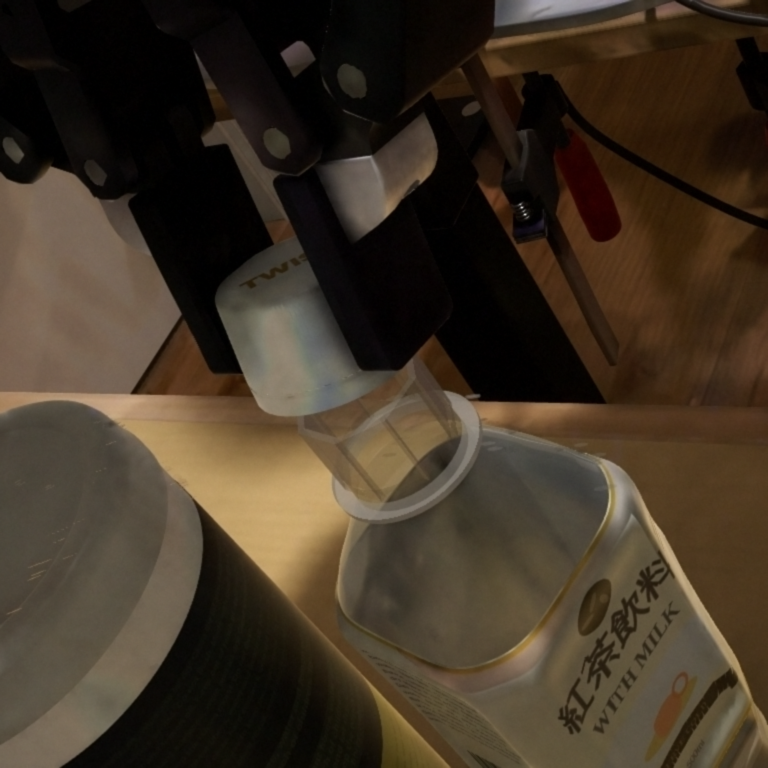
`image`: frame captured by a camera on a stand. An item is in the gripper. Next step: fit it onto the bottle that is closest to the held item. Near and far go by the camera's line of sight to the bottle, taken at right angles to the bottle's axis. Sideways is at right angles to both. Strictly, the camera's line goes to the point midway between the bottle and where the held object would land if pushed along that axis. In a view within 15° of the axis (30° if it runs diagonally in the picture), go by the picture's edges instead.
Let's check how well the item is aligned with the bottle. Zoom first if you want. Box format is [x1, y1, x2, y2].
[190, 230, 460, 500]
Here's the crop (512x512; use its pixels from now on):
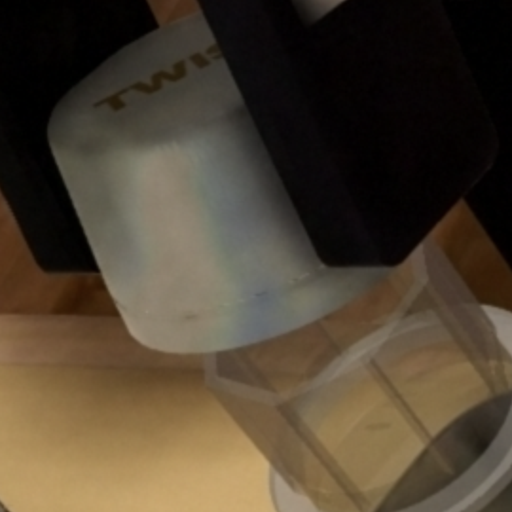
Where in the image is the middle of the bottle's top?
(311, 298)
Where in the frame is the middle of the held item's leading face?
(279, 258)
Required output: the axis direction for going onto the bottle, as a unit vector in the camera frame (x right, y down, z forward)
[0.47, 0.64, 0.61]
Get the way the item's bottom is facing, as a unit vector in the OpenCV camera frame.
[0.36, 0.82, 0.44]
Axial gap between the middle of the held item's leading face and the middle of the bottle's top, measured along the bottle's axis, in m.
0.0063 m
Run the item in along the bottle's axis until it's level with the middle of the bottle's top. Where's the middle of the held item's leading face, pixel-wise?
(311, 300)
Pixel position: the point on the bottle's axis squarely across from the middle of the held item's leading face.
(279, 256)
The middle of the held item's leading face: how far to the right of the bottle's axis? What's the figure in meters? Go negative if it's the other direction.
-0.0001
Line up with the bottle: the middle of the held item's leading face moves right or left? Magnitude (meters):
0.0001 m right
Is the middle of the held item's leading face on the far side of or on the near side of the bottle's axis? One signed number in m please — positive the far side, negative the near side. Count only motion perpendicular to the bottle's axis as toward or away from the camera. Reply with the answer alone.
-0.0002
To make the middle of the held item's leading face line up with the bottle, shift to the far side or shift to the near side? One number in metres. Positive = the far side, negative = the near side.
0.0002
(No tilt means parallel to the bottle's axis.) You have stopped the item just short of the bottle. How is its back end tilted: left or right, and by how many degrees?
Right, 12°
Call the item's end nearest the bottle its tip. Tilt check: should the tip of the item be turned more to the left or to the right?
right
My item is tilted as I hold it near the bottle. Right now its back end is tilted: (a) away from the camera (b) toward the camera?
a
